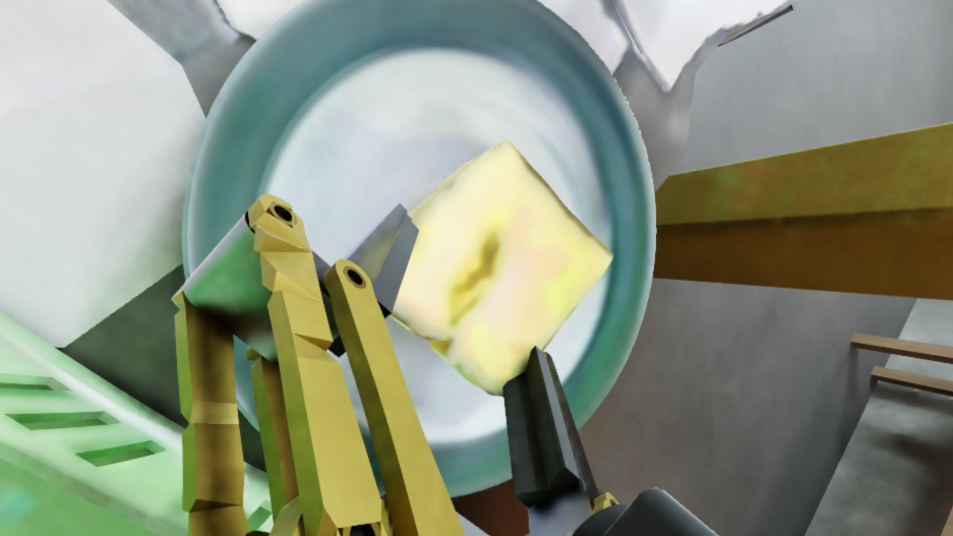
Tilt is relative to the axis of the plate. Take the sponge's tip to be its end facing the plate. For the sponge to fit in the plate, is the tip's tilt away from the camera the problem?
Yes
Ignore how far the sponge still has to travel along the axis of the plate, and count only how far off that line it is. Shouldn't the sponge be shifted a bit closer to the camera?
No
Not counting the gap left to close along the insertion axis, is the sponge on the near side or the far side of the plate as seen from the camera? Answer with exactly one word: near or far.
near
